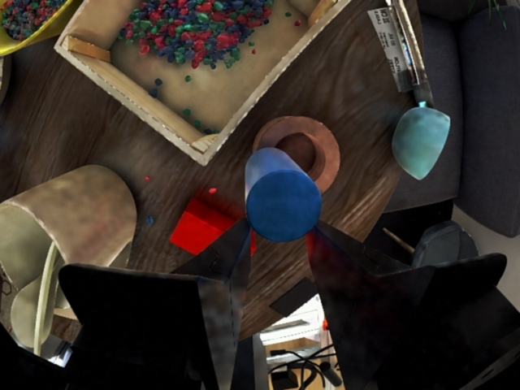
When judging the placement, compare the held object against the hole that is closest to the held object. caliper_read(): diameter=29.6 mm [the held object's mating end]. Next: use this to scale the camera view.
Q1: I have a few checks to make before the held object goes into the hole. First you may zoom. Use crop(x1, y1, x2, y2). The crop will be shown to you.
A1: crop(110, 60, 330, 280)
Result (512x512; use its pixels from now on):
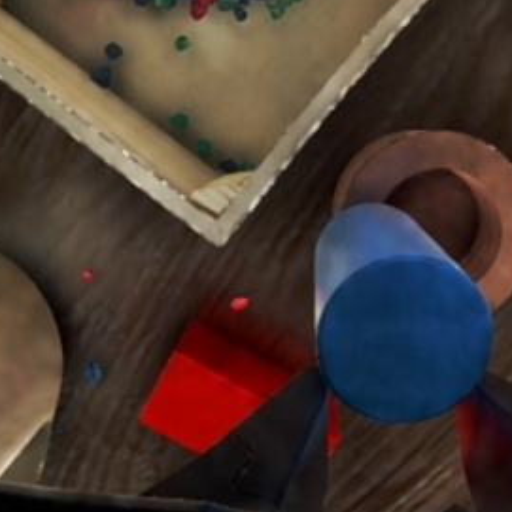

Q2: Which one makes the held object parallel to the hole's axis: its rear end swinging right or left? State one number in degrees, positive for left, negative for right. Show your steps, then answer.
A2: Leading end at (371, 259)
50 mm back along its center line: (399, 323)
If it were straight, that would be at (397, 320)
The difference has a component of 2.0 px right
At about 5.6 px/mm, that's 2.0 / 5.6 = 0.4 mm
Its rear end leans asin(0.4 / 50) = 0° that way
Final answer: 0

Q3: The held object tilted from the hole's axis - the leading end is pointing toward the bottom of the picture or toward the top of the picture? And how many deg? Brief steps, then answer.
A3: Leading end at (371, 259)
50 mm back along its center line: (399, 323)
If it were straight, that would be at (397, 320)
The difference has a component of 3.1 px toward the bottom of the picture
At about 5.37 px/mm, that's 3.1 / 5.37 = 0.6 mm
Its rear end leans asin(0.6 / 50) = 1° that way, so its leading end points toward the top of the picture
Final answer: Up, 1°

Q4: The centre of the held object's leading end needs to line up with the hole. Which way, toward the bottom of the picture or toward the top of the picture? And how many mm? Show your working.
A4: Leading end at (371, 259), hole at (440, 233)
Gap along the axis ≈ 3.6 mm
Pushed straight in, it lands at (370, 256)
Its miss has a component of 22.3 px toward the bottom of the picture
Scale that way ≈ 3.69 px/mm
Offset = 22.3 / 3.69 = 6.0 mm
Final answer: Up, 6.0 mm
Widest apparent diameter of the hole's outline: 129 px
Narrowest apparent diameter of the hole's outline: 125 px
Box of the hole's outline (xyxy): [375, 168, 502, 296]
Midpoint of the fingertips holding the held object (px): (383, 392)
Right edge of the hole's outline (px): (502, 234)
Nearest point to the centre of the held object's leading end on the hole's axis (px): (443, 236)
